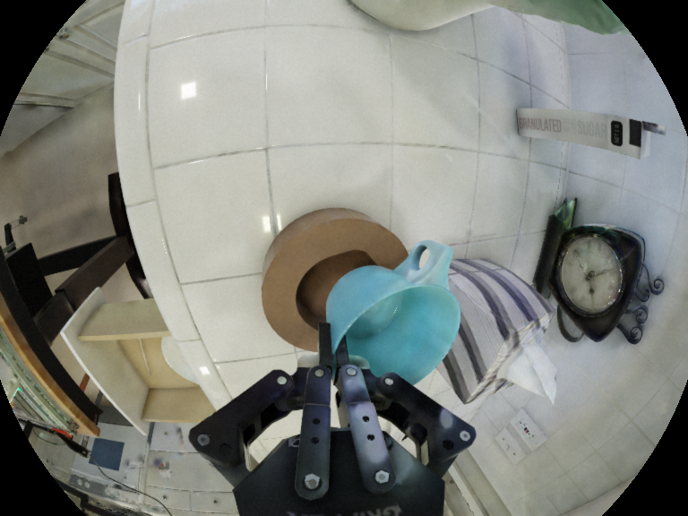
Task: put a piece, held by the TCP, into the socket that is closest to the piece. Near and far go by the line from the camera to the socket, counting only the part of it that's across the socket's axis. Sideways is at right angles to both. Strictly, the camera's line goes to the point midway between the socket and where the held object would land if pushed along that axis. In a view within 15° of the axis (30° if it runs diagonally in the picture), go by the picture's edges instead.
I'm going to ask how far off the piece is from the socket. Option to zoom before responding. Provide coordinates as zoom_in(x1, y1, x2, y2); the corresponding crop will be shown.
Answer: zoom_in(240, 210, 450, 420)
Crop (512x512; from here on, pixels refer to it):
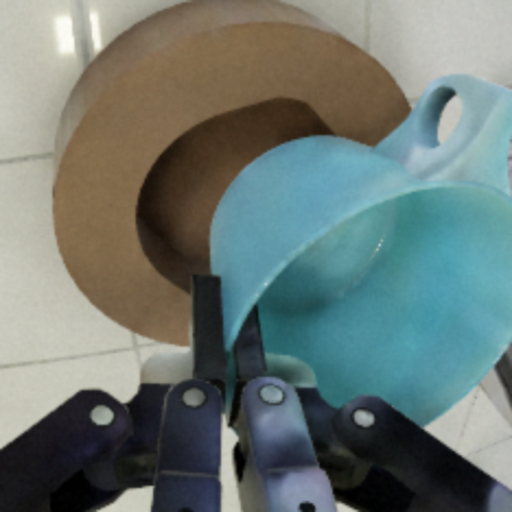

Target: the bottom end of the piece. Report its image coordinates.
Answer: (302, 223)

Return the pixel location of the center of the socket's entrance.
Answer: (250, 211)

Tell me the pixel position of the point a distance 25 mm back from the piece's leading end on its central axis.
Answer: (333, 262)

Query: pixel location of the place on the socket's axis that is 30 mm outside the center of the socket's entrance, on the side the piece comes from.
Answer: (275, 260)

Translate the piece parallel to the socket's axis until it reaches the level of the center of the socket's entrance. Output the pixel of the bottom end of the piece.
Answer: (289, 202)

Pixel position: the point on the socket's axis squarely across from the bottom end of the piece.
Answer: (261, 232)

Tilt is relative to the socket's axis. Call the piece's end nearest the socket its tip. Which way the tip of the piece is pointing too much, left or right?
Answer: It points too much to the left.

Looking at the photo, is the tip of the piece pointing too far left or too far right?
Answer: It's pointing too far left.
